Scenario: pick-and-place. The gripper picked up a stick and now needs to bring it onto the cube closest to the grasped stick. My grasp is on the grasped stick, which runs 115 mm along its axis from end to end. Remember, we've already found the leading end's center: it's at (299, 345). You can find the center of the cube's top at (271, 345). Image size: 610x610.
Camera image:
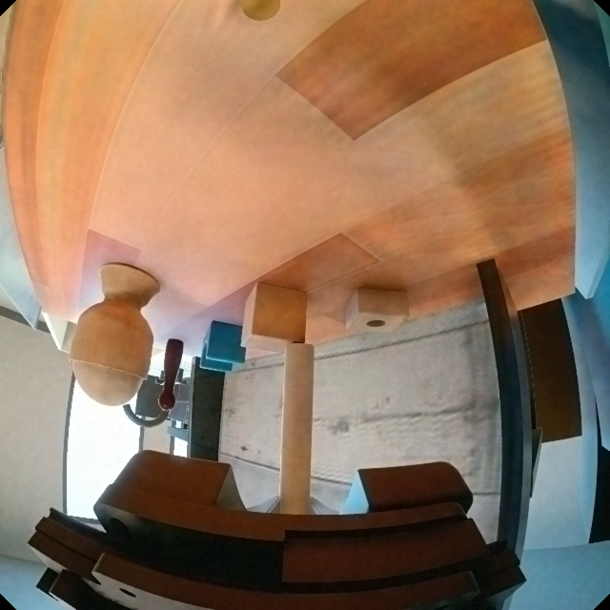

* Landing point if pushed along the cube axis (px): (300, 344)
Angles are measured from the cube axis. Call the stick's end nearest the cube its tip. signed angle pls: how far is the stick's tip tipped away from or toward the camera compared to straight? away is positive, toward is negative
-4°
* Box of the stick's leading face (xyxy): [285, 342, 314, 348]
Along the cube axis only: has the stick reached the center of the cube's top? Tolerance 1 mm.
Yes
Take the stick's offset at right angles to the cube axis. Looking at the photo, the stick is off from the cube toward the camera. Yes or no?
Yes
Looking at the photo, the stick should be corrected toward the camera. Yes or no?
No
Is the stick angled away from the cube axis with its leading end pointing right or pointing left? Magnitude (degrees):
Left, 1°
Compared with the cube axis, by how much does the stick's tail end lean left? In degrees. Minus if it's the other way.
-1
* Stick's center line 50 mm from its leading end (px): (297, 440)
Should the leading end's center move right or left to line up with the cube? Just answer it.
Left
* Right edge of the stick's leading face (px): (314, 346)
